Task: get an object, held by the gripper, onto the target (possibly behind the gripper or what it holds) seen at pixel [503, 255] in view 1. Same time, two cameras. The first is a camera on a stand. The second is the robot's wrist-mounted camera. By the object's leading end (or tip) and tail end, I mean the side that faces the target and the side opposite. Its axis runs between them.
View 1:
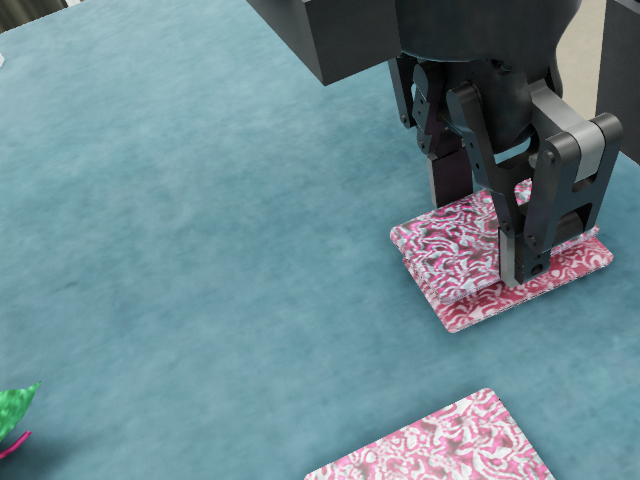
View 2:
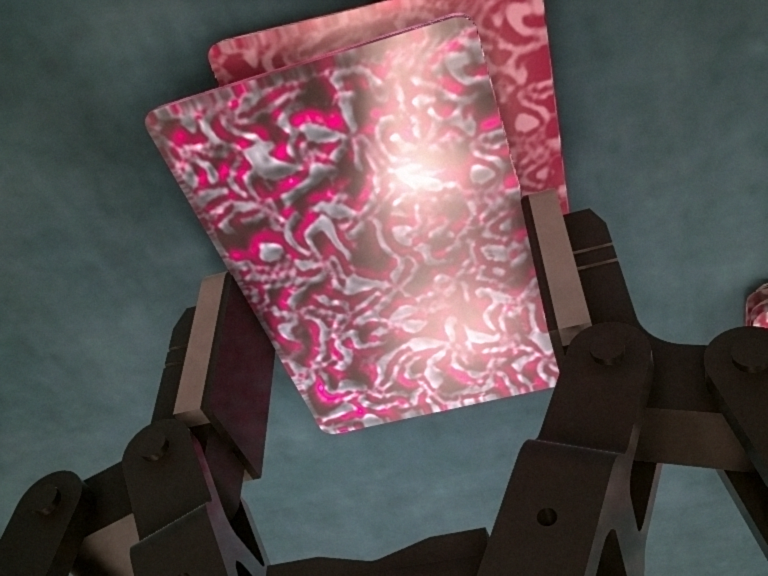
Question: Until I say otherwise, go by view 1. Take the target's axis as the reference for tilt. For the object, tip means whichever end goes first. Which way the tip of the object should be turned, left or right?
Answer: It should be turned to the right.

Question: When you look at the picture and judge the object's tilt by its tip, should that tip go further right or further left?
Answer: The tip should go further right.

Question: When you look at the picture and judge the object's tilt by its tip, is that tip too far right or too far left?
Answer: The tip is too far left.

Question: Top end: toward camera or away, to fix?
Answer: toward

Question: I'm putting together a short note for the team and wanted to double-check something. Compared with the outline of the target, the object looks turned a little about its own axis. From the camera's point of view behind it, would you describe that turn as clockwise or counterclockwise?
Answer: Counterclockwise

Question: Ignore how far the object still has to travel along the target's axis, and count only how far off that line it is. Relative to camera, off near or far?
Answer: Far

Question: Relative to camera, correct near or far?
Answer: Near

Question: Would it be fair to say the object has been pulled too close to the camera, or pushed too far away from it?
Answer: pushed

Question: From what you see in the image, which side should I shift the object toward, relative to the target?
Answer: The right
